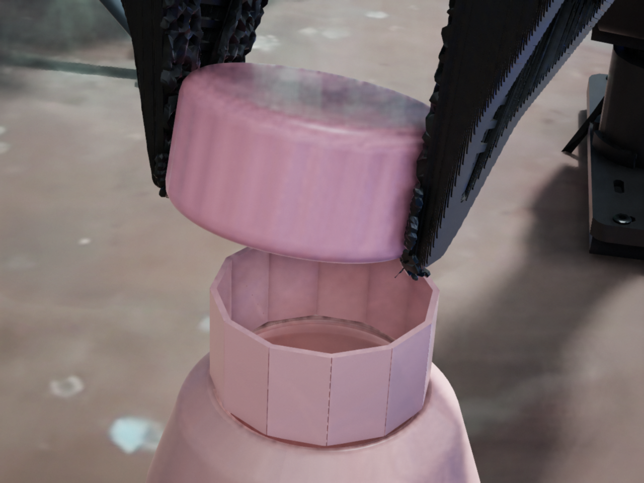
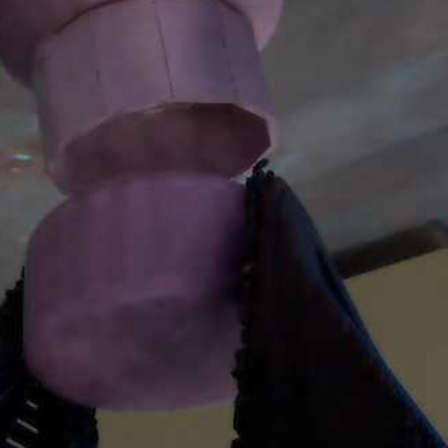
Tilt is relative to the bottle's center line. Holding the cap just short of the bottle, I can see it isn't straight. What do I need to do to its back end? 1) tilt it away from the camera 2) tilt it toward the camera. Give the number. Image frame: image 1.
2
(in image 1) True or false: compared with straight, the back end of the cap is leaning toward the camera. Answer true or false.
false
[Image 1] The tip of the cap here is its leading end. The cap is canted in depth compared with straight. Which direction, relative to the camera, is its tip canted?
Toward the camera
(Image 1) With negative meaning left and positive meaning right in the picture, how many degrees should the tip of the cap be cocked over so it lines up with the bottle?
8°
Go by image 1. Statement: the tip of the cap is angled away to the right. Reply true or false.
false
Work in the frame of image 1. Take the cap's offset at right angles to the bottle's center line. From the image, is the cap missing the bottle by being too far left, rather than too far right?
Yes
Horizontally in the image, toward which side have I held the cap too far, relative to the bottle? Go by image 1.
The left.
